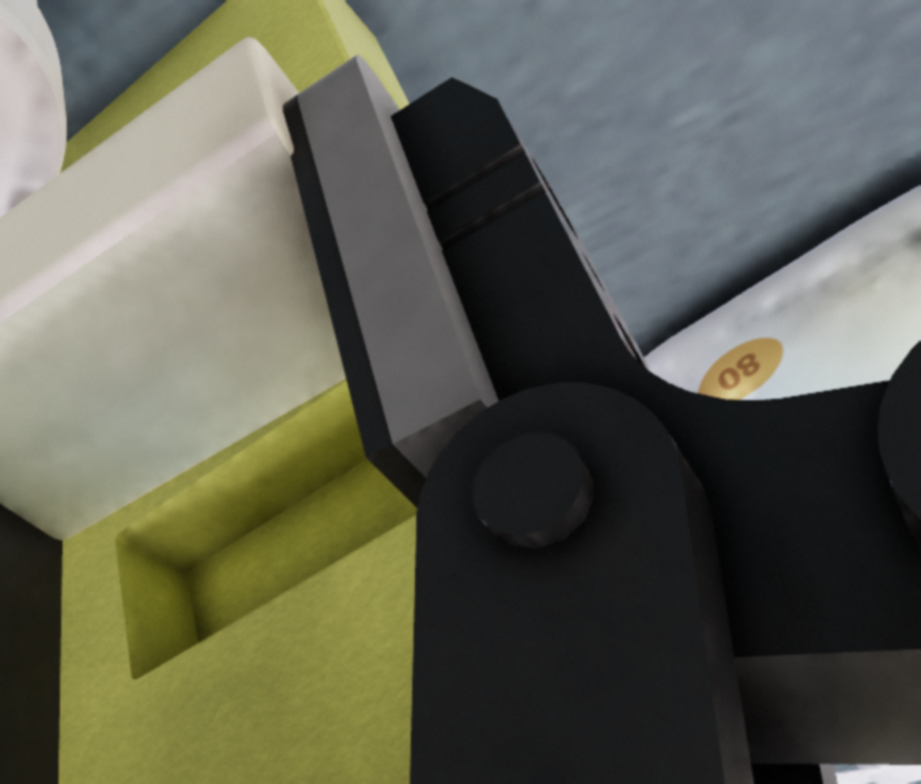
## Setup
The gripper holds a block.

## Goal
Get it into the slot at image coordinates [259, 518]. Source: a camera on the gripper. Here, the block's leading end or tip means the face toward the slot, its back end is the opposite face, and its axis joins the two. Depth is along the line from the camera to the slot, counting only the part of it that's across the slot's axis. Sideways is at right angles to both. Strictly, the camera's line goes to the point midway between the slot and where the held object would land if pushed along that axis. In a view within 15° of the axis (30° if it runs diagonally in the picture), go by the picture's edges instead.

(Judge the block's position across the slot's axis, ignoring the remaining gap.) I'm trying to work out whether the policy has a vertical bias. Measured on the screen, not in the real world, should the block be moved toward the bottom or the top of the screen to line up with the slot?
Bottom

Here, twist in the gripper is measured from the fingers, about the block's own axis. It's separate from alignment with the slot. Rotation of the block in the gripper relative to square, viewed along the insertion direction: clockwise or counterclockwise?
Counterclockwise

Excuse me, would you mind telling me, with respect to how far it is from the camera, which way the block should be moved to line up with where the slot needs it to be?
Farther from the camera

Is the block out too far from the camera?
No

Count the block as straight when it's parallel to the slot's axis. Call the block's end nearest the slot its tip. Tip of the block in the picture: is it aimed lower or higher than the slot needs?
lower
